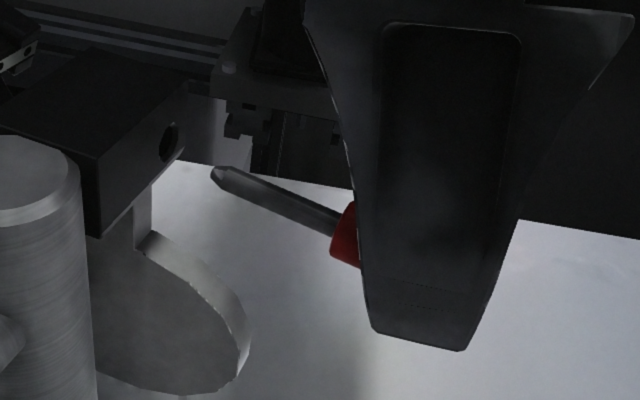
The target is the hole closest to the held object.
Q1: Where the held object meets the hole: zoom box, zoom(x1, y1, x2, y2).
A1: zoom(120, 90, 330, 300)
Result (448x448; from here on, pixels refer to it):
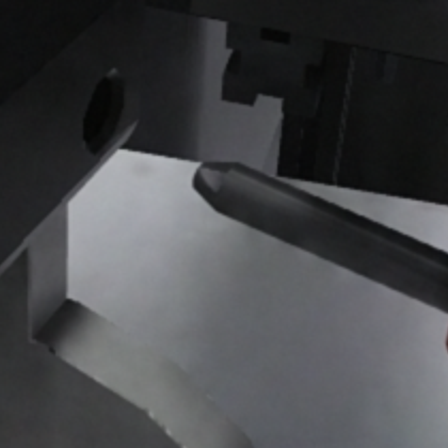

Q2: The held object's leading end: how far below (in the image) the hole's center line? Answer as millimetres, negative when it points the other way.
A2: 3.2

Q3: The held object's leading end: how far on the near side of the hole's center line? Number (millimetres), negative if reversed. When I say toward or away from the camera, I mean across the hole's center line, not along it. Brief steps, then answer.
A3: Leading end at (198, 174), hole at (101, 111)
Gap along the axis ≈ 9.5 mm
Pushed straight in, it lands at (122, 149)
Its miss has a component of 32.2 px to the far side
Scale that way ≈ 3.4 px/mm
Offset = 32.2 / 3.4 = 9.5 mm
Answer: -9.5

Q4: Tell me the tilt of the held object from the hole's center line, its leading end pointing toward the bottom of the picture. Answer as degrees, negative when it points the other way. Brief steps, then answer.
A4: Leading end at (198, 174)
20 mm back along its center line: (355, 243)
If it were straight, that would be at (361, 230)
The difference has a component of 13.9 px toward the bottom of the picture
At about 8.99 px/mm, that's 13.9 / 8.99 = 1.5 mm
Its tail end leans asin(1.5 / 20) = 4° that way, so its leading end points toward the top of the picture
Answer: -4

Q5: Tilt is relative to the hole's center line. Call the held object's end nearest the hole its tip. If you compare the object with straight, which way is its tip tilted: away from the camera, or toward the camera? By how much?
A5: Away from the camera, 3 degrees

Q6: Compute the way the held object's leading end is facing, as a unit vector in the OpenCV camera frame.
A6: [-0.90, -0.39, 0.19]

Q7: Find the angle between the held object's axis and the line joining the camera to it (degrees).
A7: 70

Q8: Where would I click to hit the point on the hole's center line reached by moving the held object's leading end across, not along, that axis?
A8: (181, 138)
